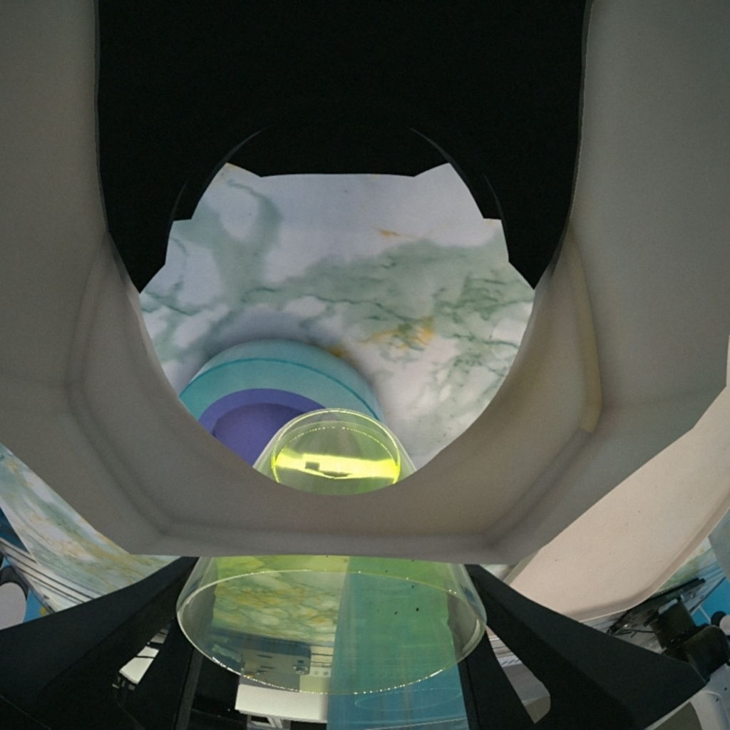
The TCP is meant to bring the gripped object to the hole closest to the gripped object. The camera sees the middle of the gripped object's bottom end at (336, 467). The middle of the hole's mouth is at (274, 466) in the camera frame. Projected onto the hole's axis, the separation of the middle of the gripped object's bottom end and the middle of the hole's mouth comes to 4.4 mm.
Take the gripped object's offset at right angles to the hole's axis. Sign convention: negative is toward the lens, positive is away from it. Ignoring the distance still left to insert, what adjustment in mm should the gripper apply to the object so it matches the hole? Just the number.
9
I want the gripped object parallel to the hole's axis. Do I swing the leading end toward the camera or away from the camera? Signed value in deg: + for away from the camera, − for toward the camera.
-5
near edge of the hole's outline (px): (281, 404)
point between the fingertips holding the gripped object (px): (332, 574)
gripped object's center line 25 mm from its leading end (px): (334, 509)
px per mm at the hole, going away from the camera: 1.7
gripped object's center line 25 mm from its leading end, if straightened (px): (333, 513)
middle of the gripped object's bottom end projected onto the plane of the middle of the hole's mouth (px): (336, 460)
